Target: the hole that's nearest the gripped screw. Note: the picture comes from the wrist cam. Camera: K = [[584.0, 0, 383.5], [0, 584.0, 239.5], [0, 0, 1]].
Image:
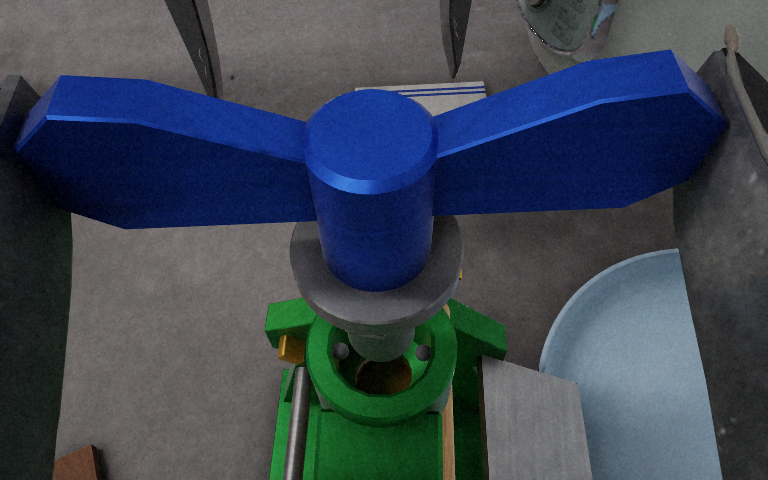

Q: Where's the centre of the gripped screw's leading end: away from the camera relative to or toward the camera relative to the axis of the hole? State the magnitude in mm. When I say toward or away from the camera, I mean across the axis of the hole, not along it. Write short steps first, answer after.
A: Bottom at (381, 333), hole at (380, 344)
Gap along the axis ≈ 9.7 mm
Pushed straight in, it lands at (382, 353)
Its miss has a component of 9.4 px toward the camera
Scale that way ≈ 4.8 px/mm
Offset = 9.4 / 4.8 = 2.0 mm
Answer: Toward, 2.0 mm

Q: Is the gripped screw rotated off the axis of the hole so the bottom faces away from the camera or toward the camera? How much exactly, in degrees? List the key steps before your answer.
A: Bottom at (381, 333)
50 mm back along its center line: (371, 147)
If it were straight, that would be at (370, 147)
The difference has a component of 0.4 px toward the camera
At about 6.9 px/mm, that's 0.4 / 6.9 = 0.1 mm
Its back end leans asin(0.1 / 50) = 0° that way
Answer: 0 deg

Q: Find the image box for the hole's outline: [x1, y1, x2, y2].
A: [330, 299, 431, 394]

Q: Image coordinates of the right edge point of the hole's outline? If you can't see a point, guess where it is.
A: (432, 340)

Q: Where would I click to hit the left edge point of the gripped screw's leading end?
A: (348, 335)

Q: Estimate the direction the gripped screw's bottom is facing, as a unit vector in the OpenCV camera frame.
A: [0.02, 0.54, 0.84]

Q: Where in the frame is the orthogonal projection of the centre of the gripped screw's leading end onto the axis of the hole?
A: (379, 323)
